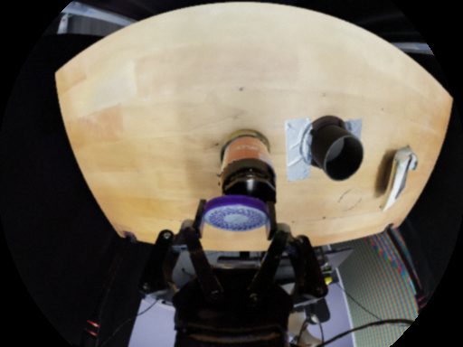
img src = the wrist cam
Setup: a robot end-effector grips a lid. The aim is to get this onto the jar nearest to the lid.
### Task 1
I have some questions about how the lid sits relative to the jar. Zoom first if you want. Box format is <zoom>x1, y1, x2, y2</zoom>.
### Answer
<zoom>140, 150, 280, 290</zoom>
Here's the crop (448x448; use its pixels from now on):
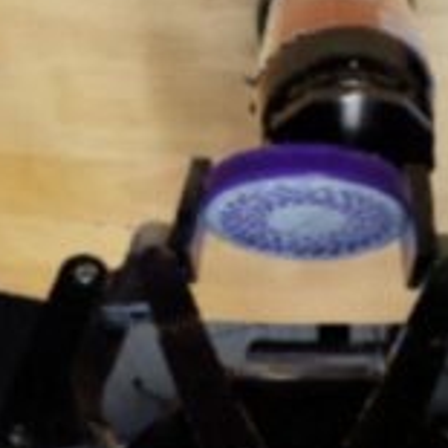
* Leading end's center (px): [306, 199]
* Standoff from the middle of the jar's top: 16 mm
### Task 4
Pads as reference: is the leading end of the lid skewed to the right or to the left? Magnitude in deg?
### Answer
0°
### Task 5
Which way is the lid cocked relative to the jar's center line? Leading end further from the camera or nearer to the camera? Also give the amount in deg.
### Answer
Nearer, 16°
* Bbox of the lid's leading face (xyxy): [202, 142, 411, 239]
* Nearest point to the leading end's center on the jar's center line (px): [351, 199]
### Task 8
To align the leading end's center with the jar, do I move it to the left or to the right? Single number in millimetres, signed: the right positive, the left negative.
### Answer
+14
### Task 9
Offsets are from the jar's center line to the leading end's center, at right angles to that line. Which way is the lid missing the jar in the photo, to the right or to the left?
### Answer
It's missing it to the left.
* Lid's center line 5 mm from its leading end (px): [306, 213]
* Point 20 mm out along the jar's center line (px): [352, 209]
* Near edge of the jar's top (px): [350, 93]
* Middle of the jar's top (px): [349, 165]
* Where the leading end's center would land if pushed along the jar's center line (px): [307, 165]
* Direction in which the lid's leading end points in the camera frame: [0.04, -0.76, 0.65]
